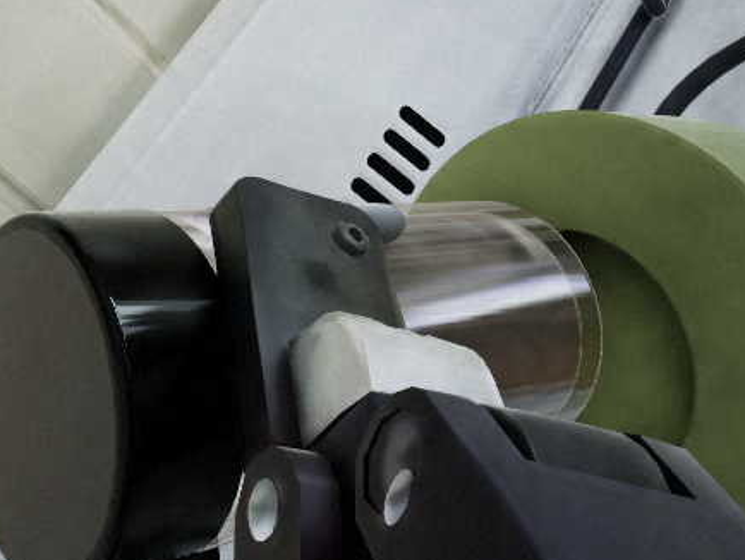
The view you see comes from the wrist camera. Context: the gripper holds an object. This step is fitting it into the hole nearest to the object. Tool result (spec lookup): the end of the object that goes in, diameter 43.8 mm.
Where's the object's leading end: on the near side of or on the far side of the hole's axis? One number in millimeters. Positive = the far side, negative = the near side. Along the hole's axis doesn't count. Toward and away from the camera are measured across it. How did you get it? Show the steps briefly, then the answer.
Leading end at [497, 322], hole at [562, 362]
Gap along the axis ≈ 10.5 mm
Pushed straight in, it lands at [532, 316]
Its miss has a component of 18.3 px to the far side
Scale that way ≈ 4.57 px/mm
Offset = 18.3 / 4.57 = 4.0 mm
=> 4.0
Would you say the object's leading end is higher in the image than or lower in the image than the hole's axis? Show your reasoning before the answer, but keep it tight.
Leading end at [497, 322], hole at [562, 362]
Gap along the axis ≈ 10.5 mm
Pushed straight in, it lands at [532, 316]
Its miss has a component of 51.3 px toward the top of the picture
Scale that way ≈ 5.6 px/mm
Offset = 51.3 / 5.6 = 9.2 mm
=> higher
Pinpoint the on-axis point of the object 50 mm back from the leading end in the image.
[288, 357]
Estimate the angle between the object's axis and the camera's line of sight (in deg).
37°
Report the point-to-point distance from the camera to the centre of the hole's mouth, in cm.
18.5 cm
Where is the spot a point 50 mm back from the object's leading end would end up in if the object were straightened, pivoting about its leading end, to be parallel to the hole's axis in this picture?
[286, 356]
